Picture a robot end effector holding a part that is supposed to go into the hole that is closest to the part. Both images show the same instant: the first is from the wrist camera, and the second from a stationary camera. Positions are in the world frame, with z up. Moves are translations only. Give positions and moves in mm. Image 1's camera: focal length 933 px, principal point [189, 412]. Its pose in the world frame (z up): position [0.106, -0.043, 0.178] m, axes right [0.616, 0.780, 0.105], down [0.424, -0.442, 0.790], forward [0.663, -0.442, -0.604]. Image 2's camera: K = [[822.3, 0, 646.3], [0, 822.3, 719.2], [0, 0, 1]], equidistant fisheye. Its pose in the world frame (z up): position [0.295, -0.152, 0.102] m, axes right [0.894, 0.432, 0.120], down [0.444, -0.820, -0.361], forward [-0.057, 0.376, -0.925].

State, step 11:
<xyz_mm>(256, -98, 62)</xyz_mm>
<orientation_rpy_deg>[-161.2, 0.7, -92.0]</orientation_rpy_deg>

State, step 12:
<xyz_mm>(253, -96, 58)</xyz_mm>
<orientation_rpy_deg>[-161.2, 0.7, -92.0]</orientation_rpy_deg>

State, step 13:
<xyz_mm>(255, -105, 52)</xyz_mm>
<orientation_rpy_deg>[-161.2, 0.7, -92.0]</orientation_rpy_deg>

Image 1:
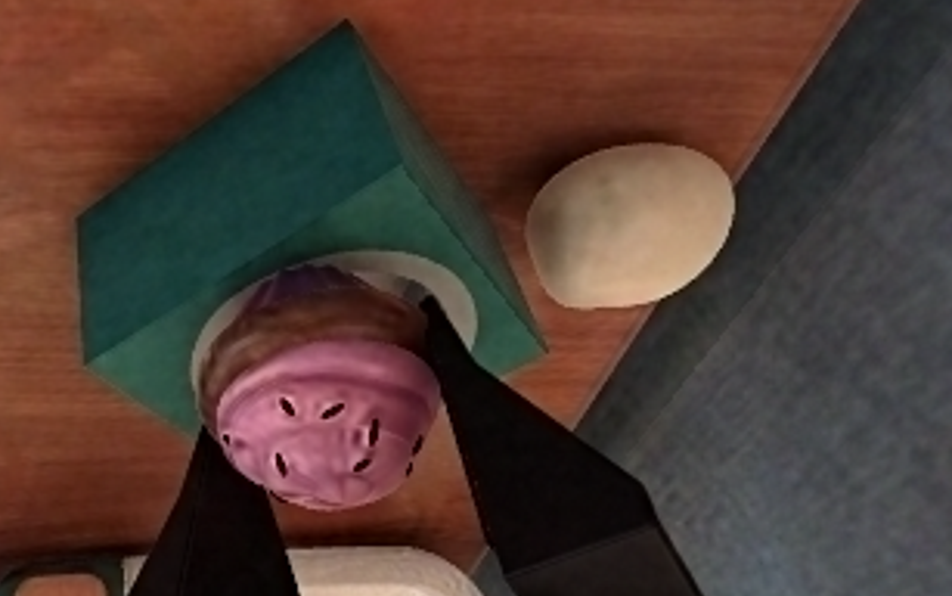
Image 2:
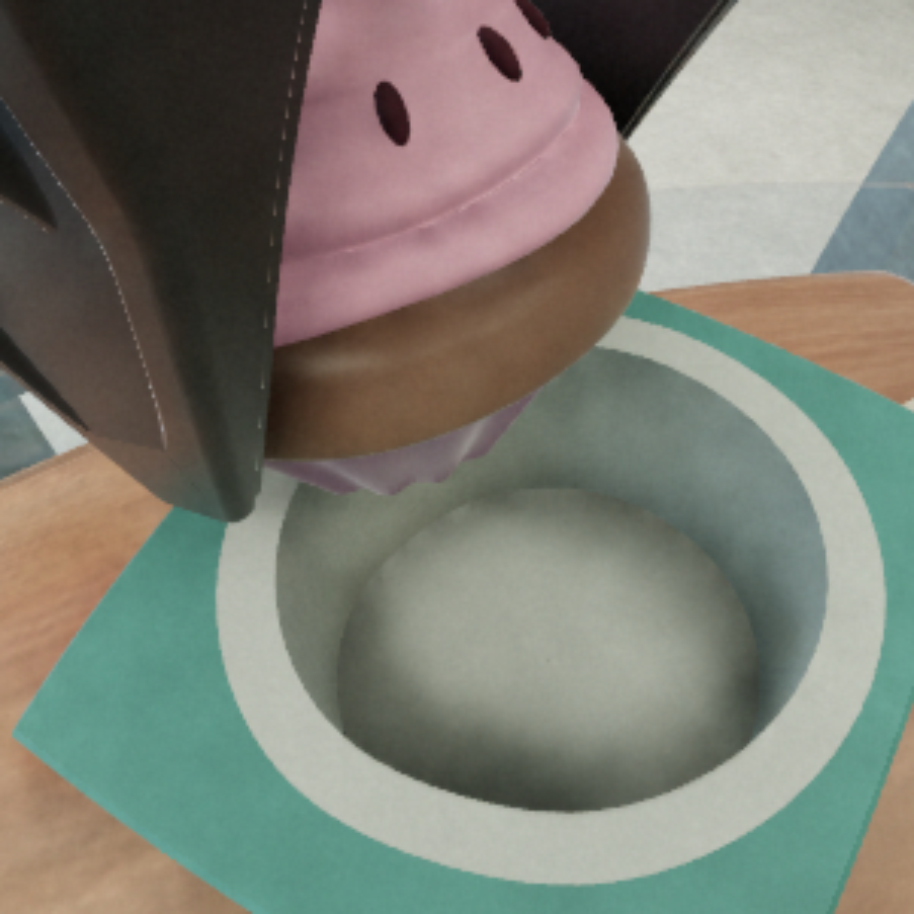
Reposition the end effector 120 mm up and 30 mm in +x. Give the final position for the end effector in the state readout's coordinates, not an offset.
(285, -105, 172)

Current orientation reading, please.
[-161.2, 0.7, -92.0]

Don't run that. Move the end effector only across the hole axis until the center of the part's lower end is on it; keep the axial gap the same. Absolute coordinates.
(278, -111, 52)
